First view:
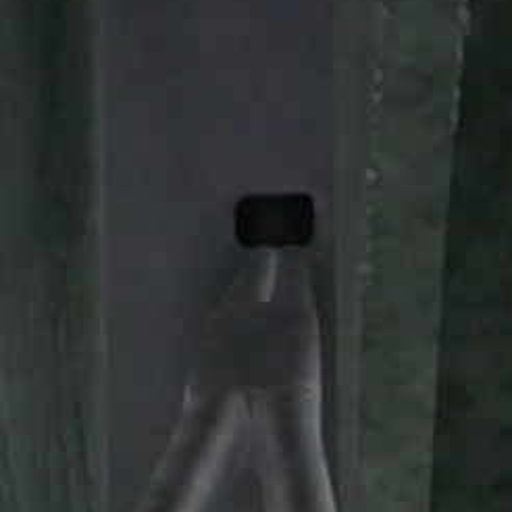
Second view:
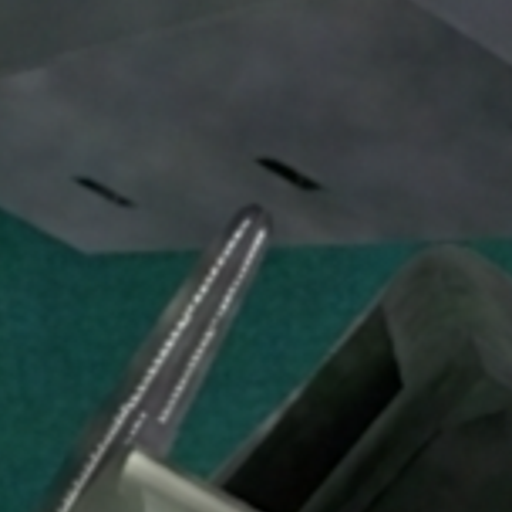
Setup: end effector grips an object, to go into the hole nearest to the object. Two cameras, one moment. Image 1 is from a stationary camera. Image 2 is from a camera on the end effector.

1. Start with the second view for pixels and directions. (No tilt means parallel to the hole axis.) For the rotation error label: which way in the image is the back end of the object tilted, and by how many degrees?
Left, 7°

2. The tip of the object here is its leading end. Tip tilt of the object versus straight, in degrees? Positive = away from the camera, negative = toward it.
-8°

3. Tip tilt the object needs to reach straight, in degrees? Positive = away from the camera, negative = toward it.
+8°

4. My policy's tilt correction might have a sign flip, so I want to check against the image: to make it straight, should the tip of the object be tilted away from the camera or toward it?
The tip should be tilted away from the camera.

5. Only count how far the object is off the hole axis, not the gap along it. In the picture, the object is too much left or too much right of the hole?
Too much left

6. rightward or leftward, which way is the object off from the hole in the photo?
leftward

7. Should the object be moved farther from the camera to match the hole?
No

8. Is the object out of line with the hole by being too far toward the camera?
No
